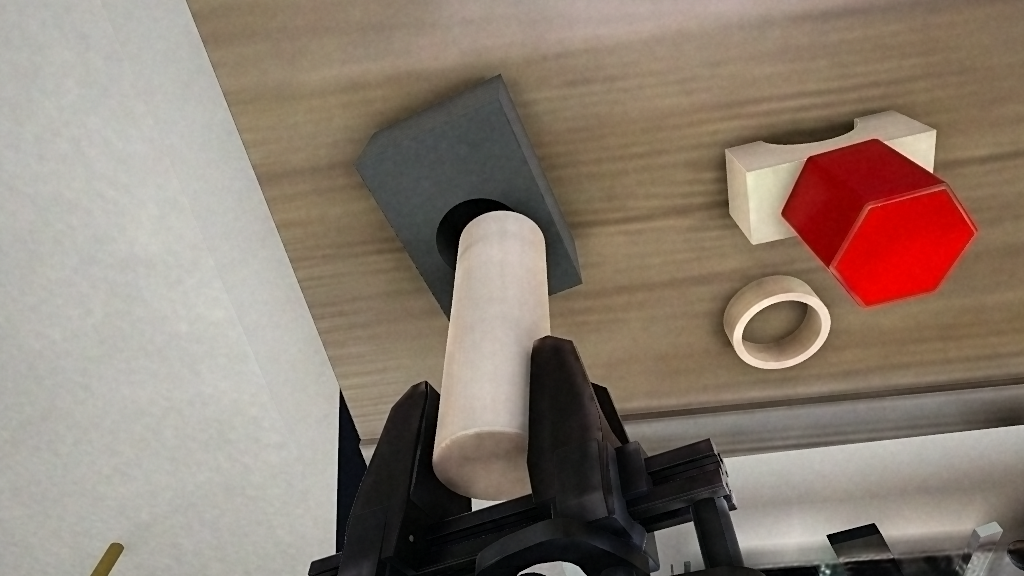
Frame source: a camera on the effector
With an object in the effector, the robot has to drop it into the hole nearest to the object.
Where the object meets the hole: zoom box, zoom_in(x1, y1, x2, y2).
zoom_in(320, 90, 700, 470)
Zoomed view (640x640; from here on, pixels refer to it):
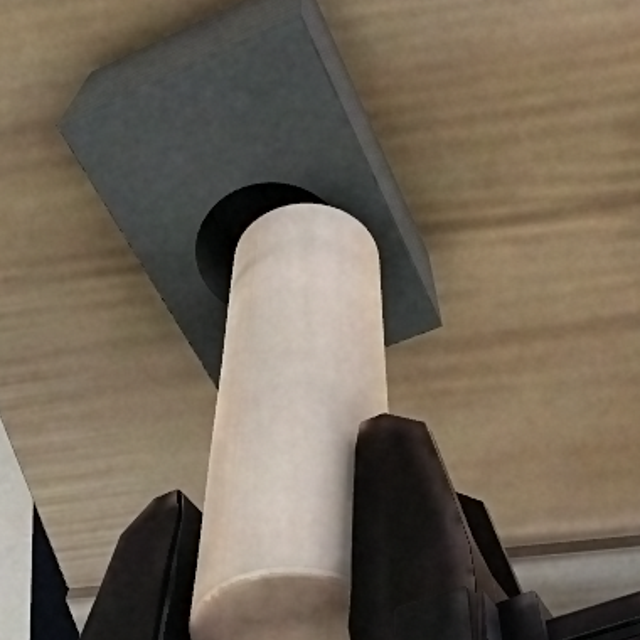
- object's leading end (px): (306, 261)
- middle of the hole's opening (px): (272, 253)
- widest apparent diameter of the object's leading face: 144 px
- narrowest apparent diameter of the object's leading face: 115 px
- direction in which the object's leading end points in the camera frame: [0.02, -0.64, 0.77]
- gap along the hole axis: 3 mm
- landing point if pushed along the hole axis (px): (307, 255)
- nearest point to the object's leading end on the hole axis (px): (271, 260)
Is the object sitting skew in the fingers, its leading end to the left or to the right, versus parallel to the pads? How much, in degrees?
1° right
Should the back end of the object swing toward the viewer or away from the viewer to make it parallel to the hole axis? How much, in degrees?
9° toward
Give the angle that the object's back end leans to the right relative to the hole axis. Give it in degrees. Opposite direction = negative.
0
